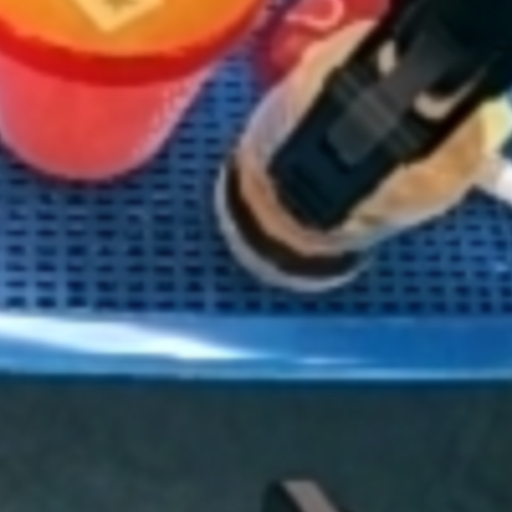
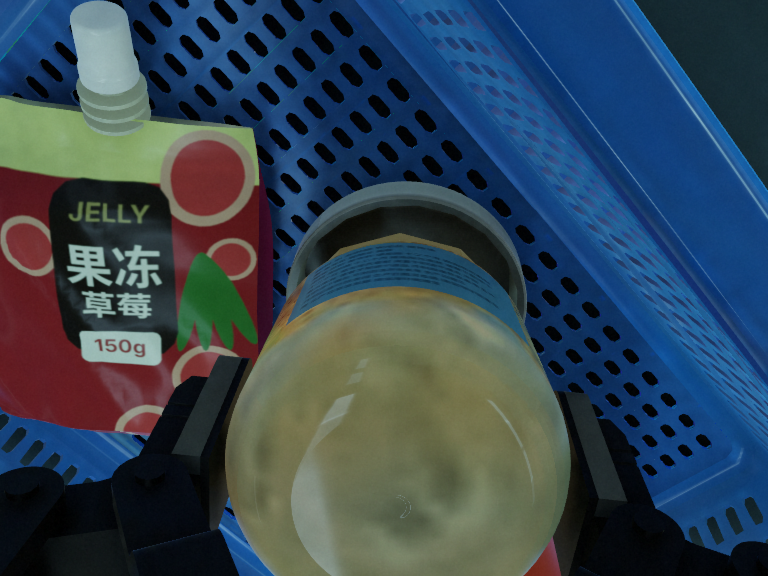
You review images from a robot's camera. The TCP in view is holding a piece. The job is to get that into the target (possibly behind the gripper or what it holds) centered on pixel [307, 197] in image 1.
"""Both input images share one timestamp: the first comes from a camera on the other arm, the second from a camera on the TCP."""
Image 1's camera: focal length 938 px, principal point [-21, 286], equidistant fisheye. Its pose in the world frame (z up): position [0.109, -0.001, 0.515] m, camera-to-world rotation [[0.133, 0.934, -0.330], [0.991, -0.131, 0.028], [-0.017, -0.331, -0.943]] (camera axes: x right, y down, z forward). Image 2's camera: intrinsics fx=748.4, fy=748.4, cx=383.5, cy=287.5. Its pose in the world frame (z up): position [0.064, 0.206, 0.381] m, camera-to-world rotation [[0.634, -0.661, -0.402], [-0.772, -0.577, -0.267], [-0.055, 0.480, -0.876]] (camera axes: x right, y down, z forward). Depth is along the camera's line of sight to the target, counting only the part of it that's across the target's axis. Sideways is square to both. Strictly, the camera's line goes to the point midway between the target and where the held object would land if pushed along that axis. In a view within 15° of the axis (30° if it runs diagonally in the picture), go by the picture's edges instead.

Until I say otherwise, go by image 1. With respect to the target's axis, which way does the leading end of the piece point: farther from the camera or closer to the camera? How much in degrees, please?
2° farther

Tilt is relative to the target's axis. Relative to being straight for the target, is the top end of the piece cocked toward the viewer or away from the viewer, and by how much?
Toward the viewer, 2°

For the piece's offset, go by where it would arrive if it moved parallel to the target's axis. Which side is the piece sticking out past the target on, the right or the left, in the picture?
left

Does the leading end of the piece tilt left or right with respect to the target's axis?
Left

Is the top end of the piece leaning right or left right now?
Right

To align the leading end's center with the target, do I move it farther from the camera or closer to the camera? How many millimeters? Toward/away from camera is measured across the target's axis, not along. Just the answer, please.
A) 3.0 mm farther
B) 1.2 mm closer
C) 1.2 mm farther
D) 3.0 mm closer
B
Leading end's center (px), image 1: [312, 174]
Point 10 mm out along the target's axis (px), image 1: [314, 186]
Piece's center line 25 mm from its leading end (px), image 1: [342, 154]
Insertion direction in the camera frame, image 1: [0.02, 0.33, 0.94]
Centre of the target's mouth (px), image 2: [405, 309]
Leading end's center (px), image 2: [400, 345]
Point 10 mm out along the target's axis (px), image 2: [404, 327]
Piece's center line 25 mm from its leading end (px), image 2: [399, 383]
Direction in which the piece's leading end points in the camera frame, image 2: [0.03, -0.30, 0.95]
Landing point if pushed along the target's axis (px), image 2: [401, 318]
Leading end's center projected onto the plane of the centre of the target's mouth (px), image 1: [302, 190]

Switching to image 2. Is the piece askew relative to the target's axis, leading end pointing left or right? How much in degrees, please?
1° left
